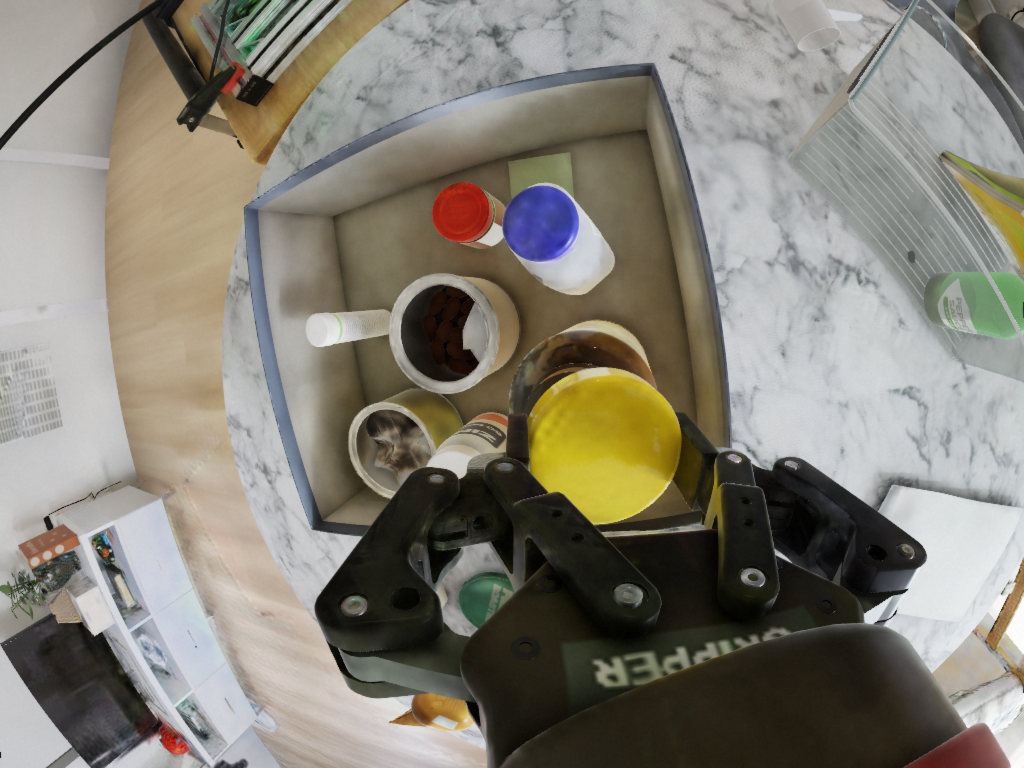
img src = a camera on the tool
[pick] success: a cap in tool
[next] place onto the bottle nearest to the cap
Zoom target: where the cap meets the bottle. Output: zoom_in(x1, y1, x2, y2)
zoom_in(450, 280, 720, 550)
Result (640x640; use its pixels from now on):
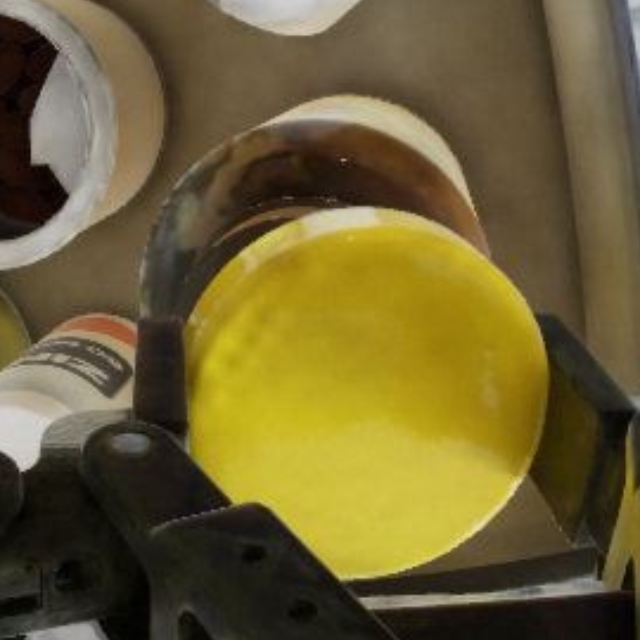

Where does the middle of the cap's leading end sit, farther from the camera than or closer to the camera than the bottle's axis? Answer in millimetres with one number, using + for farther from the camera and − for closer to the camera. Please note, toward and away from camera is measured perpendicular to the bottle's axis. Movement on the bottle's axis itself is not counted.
-8.2

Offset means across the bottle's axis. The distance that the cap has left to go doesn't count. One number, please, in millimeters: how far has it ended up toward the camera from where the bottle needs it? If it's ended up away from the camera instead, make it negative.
+8.2 mm
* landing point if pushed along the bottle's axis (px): (364, 325)

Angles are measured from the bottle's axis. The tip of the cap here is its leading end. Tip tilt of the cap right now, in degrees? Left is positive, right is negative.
+14°

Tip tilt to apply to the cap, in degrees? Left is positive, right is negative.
-14°
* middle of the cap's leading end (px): (352, 382)
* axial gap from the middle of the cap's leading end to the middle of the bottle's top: 34.7 mm
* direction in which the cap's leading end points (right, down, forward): [0.02, -0.24, 0.97]
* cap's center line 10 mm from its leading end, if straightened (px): (347, 403)
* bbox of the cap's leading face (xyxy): [173, 207, 522, 536]
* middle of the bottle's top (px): (296, 345)
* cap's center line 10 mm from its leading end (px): (363, 406)
